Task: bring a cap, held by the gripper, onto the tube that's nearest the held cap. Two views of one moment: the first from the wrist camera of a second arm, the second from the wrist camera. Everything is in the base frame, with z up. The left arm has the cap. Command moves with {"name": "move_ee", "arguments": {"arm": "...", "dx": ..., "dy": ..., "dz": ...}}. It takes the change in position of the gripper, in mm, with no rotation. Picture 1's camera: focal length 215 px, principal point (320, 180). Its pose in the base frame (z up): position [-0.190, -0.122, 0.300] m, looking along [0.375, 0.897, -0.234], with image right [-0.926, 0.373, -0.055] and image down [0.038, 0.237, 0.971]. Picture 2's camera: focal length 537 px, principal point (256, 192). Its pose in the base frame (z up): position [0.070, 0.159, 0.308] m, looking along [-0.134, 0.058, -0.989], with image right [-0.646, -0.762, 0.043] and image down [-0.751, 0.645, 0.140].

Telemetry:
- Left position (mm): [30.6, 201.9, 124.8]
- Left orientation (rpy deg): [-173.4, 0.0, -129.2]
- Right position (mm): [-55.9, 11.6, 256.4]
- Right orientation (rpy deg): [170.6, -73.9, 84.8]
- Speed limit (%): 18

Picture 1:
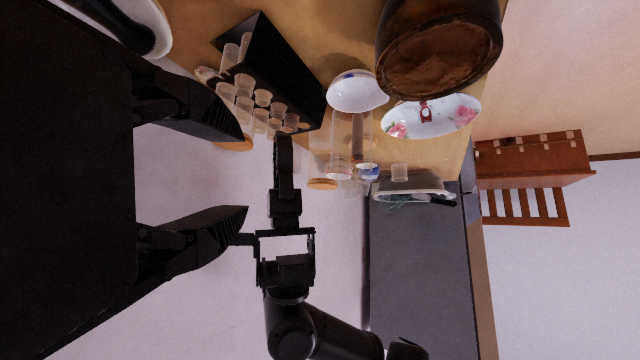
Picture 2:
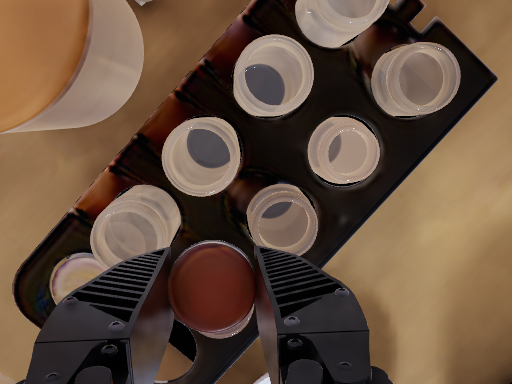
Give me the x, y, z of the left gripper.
[30.6, 201.9, 124.8]
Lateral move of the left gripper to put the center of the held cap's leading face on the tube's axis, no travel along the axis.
{"name": "move_ee", "arguments": {"arm": "left", "dx": -11.9, "dy": 7.8, "dz": 0.0}}
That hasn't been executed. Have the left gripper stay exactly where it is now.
{"name": "move_ee", "arguments": {"arm": "left", "dx": 0.0, "dy": 0.0, "dz": 0.0}}
